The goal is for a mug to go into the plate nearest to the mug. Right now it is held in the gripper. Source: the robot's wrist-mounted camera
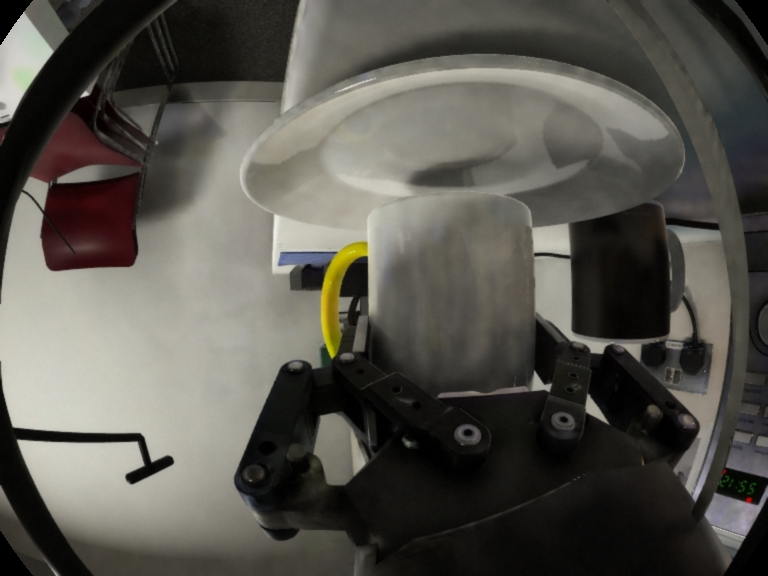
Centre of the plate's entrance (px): [465, 199]
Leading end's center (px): [449, 215]
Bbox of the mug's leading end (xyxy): [368, 189, 528, 231]
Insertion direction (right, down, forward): [-0.03, -1.00, -0.01]
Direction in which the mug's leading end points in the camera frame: [-0.02, -1.00, 0.02]
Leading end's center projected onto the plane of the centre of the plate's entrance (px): [448, 208]
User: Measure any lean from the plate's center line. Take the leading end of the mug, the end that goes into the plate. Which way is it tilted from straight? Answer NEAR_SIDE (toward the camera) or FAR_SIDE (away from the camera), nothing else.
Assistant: FAR_SIDE
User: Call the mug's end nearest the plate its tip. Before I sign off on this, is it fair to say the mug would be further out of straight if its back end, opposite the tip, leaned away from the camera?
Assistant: No
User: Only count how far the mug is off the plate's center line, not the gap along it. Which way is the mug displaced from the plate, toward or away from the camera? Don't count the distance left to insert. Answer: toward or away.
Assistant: away
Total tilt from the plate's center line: 2°
